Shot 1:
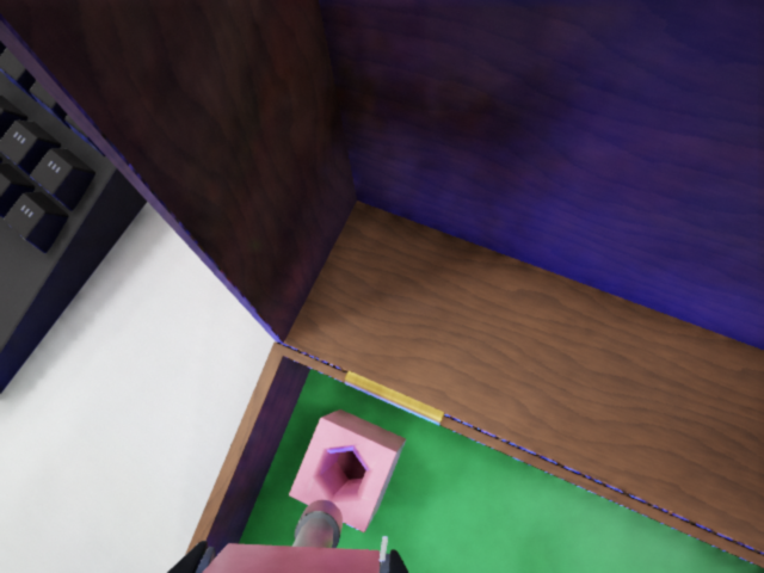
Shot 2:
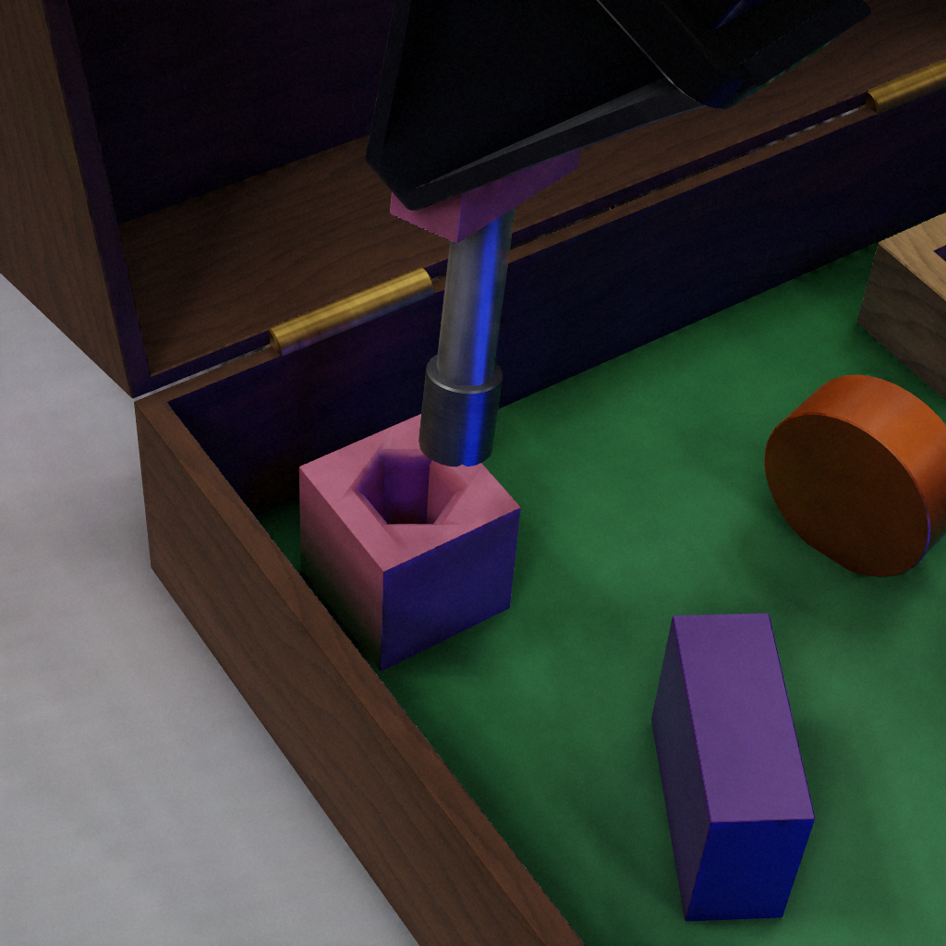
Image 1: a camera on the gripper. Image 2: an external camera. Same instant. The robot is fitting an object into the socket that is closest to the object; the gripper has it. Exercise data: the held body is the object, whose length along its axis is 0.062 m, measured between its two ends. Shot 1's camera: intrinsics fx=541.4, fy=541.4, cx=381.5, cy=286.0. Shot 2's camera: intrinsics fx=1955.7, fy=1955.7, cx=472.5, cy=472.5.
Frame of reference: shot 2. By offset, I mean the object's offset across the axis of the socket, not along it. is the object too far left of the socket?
no
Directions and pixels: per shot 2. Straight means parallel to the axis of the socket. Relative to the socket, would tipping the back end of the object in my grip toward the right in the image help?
No
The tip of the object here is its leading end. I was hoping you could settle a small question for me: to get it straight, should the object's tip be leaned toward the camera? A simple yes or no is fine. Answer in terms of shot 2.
No
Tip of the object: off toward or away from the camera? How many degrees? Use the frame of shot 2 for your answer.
Toward, 10°
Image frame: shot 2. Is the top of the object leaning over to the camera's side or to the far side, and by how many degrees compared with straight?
To the far side, 10 degrees.
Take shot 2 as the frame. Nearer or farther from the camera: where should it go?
farther
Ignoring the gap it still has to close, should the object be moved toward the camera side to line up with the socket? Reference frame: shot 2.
No
